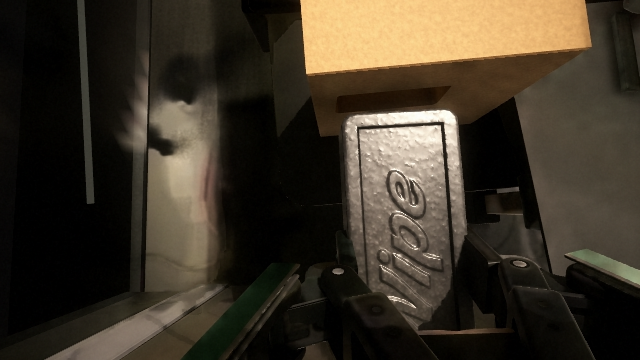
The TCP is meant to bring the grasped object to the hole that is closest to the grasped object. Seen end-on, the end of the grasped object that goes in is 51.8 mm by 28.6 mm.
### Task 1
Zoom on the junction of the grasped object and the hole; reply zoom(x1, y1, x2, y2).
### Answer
zoom(240, 30, 560, 350)
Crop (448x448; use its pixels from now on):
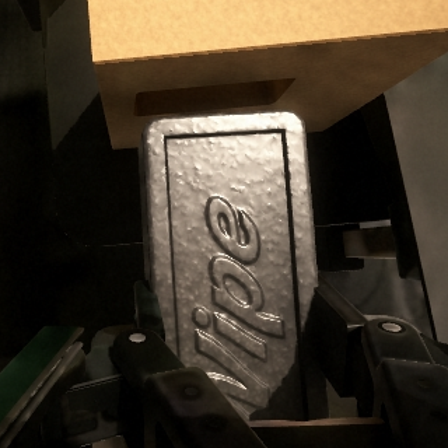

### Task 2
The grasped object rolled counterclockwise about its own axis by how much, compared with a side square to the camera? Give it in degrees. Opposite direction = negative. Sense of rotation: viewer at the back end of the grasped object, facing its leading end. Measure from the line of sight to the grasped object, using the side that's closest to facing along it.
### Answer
-10

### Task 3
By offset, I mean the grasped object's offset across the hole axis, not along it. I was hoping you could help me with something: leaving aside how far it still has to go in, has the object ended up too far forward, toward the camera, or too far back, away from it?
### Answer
forward

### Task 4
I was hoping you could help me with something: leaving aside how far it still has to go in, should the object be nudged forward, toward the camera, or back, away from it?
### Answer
back
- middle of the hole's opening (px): (208, 99)
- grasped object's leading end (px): (213, 120)
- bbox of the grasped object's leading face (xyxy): [145, 104, 296, 134]
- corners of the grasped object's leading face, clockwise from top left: (147, 112), (296, 104), (271, 127), (145, 134)
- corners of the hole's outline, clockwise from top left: (133, 92), (299, 77), (273, 104), (133, 117)
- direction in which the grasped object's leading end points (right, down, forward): [-0.05, -0.99, 0.10]
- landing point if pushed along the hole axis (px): (211, 95)
